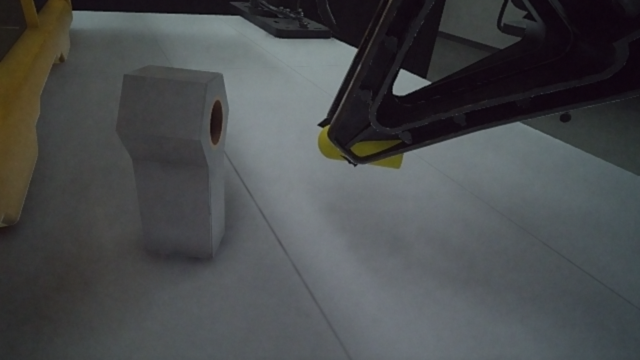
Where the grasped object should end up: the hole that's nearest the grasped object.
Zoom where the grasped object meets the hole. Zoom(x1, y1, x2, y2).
zoom(120, 0, 420, 300)
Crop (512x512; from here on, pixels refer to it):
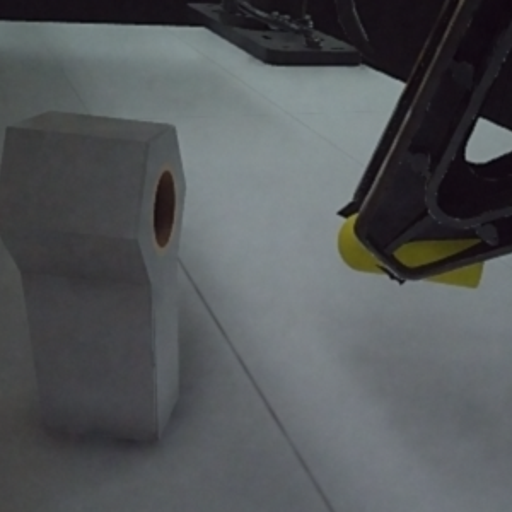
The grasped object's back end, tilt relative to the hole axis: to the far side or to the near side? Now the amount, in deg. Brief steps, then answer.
If it were straight, the grasped object would be seen about 90° from end-on
It's seen about 84° from end-on
Its back end leans 90 - 84 = 6° to the near side, so its leading end points to the far side
So: 6 degrees to the near side
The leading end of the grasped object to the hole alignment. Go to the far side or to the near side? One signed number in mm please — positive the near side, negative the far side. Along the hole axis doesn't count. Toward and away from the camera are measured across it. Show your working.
Leading end at [337, 239], hole at [165, 209]
Gap along the axis ≈ 27.8 mm
Pushed straight in, it lands at [178, 222]
Its miss has a component of 14.3 px to the far side
Scale that way ≈ 1.58 px/mm
Offset = 14.3 / 1.58 = 9.1 mm
So: +9.1
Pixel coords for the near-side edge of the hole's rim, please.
[153, 207]
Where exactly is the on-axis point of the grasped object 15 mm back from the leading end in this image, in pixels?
[423, 247]
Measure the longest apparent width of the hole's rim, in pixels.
78
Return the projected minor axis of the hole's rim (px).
21
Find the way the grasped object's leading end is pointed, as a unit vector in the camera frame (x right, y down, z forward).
[-0.99, -0.09, 0.08]
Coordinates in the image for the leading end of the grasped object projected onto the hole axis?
[338, 228]
